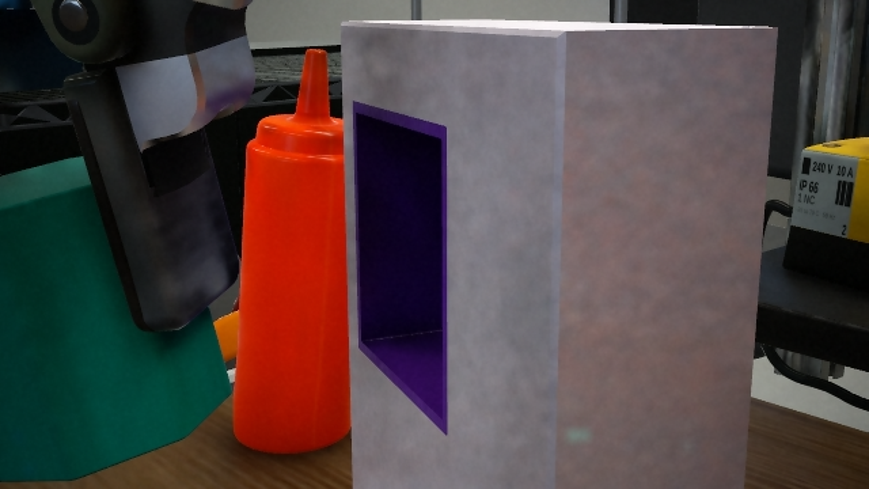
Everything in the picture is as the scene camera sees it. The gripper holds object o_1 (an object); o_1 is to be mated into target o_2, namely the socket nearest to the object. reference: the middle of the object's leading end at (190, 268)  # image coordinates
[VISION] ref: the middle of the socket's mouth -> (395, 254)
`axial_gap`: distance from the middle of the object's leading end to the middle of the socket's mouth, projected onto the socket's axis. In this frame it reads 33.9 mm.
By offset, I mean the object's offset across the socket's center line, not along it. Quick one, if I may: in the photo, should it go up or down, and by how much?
Down, 1.1 mm
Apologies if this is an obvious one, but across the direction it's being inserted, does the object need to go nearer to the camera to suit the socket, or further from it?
nearer
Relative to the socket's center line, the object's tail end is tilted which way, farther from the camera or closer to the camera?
Closer
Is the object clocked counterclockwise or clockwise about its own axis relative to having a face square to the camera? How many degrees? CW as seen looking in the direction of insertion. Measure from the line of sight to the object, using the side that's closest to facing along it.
Clockwise, 14.2°
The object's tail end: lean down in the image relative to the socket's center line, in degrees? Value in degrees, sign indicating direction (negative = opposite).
12.0
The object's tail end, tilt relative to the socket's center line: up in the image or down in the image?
Down
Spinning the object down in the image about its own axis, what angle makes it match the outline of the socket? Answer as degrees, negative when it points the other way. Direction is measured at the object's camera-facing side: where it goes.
2.2
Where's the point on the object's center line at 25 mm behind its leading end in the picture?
(33, 318)
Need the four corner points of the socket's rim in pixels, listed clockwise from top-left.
(355, 112), (441, 138), (442, 420), (361, 341)
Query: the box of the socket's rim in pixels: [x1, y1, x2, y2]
[355, 112, 442, 420]
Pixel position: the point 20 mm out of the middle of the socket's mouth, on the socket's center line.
(281, 266)
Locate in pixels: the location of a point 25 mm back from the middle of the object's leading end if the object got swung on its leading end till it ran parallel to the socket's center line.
(25, 285)
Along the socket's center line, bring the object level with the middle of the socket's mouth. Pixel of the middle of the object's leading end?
(386, 248)
